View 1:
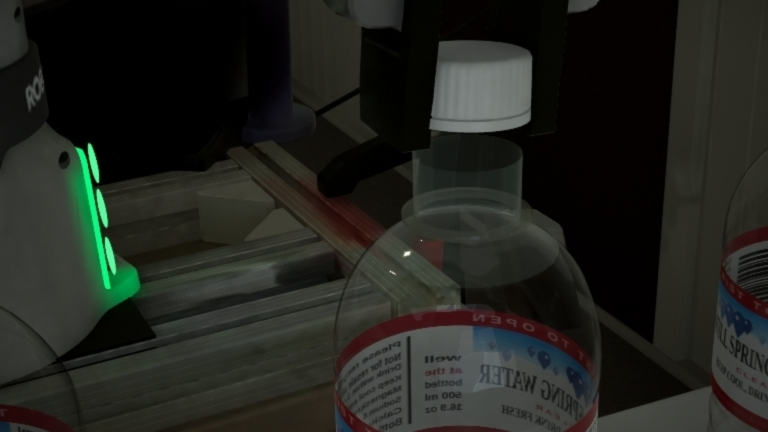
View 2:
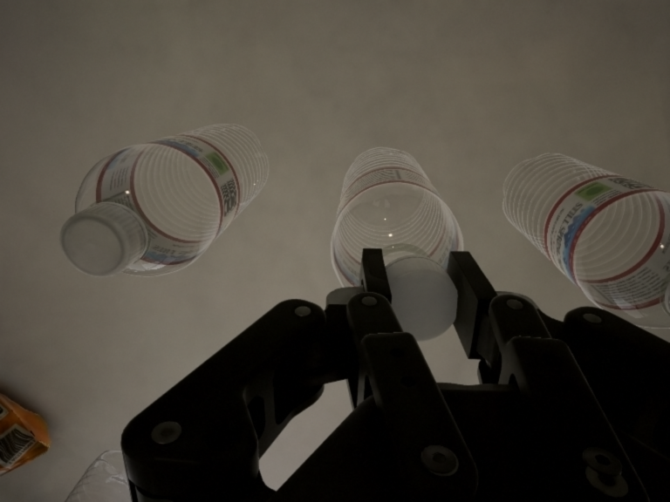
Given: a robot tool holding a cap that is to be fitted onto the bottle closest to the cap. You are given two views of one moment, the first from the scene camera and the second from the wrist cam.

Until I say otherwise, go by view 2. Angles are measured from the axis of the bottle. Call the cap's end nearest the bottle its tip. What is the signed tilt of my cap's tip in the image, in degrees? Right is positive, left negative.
-4°

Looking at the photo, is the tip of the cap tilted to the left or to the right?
To the left.

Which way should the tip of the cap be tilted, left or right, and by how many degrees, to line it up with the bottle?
Right, 4 degrees

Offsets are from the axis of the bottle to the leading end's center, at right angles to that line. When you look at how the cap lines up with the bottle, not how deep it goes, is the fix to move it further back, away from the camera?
Yes

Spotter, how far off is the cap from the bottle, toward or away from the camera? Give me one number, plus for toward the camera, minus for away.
+3.3 mm

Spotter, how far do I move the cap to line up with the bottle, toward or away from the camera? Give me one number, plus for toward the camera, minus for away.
-3.3 mm

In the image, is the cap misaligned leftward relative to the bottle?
No

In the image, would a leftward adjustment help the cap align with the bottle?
Yes

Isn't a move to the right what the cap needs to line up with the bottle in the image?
No

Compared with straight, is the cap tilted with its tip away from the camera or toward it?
It's tilted with its tip away from the camera.
